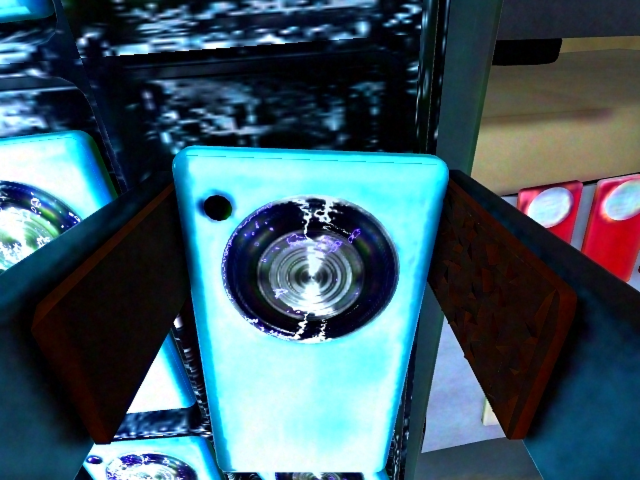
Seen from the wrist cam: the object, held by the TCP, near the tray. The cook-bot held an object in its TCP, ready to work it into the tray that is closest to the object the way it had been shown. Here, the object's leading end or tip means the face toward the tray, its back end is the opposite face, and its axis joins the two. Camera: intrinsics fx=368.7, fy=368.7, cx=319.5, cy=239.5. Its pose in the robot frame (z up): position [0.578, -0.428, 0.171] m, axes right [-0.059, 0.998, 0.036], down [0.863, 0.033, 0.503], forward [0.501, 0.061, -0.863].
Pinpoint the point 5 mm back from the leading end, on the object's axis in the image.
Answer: [306, 353]
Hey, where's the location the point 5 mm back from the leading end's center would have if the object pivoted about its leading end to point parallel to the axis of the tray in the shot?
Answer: [306, 354]
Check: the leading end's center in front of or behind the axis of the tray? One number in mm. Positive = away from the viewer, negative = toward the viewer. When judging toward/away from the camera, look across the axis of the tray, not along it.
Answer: 5.5
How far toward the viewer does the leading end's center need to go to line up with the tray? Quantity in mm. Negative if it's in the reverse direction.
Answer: 5.5
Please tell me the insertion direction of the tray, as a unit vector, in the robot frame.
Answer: [0.00, 0.00, -1.00]
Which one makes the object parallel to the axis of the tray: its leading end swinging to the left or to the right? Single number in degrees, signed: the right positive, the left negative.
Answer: -1
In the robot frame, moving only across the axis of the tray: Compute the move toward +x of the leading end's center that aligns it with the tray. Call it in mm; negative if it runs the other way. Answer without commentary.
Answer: -5.5
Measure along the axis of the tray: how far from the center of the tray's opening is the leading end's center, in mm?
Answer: 13.8 mm
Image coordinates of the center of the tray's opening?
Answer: [285, 292]
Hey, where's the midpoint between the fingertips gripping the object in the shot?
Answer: [310, 225]
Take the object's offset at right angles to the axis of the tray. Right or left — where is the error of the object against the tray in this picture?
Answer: Right
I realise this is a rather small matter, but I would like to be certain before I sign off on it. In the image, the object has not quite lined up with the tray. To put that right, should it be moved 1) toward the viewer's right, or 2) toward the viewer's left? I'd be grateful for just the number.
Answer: 2
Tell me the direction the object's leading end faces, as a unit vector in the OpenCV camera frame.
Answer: [-0.02, -0.48, 0.88]
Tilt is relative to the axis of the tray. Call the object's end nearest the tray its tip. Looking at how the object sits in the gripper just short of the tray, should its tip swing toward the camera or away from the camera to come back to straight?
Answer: Its tip should swing 2° toward the camera.
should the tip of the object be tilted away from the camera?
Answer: no
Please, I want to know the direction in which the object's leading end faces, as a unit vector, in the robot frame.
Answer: [0.03, 0.01, -1.00]
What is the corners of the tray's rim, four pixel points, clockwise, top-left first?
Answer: [91, 69], [412, 45], [392, 415], [214, 428]
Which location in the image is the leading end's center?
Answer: [306, 340]
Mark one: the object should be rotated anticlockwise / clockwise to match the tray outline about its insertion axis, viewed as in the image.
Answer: anticlockwise
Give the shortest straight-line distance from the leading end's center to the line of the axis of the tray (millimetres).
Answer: 8.6 mm
